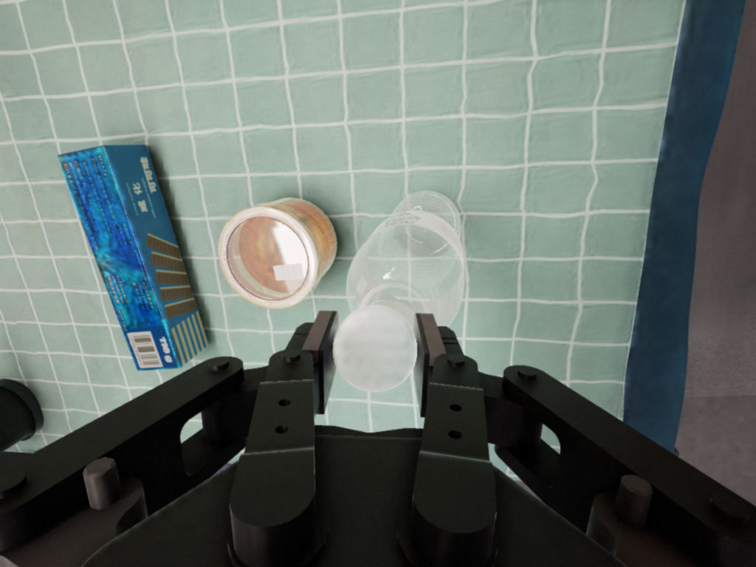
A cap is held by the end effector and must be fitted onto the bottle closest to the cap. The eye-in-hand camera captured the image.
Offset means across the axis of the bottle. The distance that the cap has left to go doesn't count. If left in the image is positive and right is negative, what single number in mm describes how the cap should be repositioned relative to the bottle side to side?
-3 mm
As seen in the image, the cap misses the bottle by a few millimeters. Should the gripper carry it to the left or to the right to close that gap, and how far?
To the right, 3 mm
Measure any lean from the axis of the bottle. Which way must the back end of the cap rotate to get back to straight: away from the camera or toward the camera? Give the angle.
Away from the camera, 20°
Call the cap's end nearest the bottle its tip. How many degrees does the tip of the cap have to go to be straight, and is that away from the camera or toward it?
20°, toward the camera
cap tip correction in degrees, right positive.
4
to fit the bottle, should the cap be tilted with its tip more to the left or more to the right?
right
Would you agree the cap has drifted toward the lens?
No
